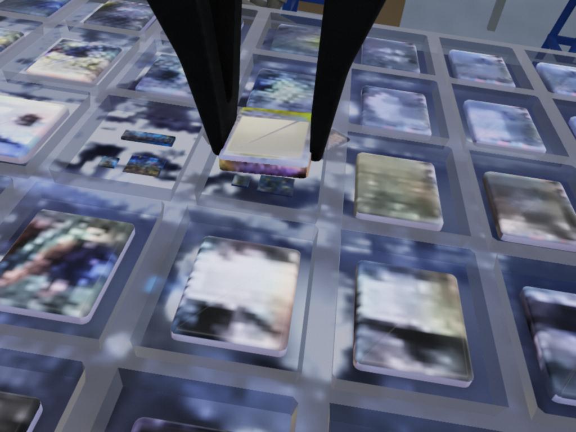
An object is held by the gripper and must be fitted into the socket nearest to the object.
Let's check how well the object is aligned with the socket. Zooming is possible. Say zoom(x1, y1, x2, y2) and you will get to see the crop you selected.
zoom(140, 20, 420, 300)
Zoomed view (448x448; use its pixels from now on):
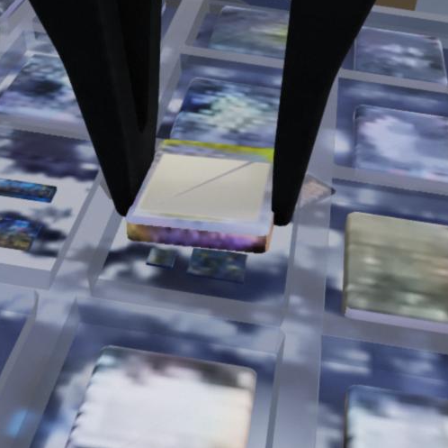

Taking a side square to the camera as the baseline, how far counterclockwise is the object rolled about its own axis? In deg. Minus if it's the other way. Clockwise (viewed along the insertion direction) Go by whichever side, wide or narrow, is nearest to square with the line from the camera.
-9

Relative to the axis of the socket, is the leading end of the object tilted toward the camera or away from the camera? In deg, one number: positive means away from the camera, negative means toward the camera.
-2

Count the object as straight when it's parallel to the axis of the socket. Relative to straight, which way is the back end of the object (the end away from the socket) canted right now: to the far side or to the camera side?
Far side
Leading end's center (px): (210, 204)
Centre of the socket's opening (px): (205, 219)
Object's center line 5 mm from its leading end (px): (210, 182)
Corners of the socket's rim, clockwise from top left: (139, 148), (304, 173), (288, 308), (84, 276)
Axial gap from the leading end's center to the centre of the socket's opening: 3.2 mm
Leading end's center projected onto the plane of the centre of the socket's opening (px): (208, 218)
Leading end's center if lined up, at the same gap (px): (207, 205)
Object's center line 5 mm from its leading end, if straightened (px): (212, 182)
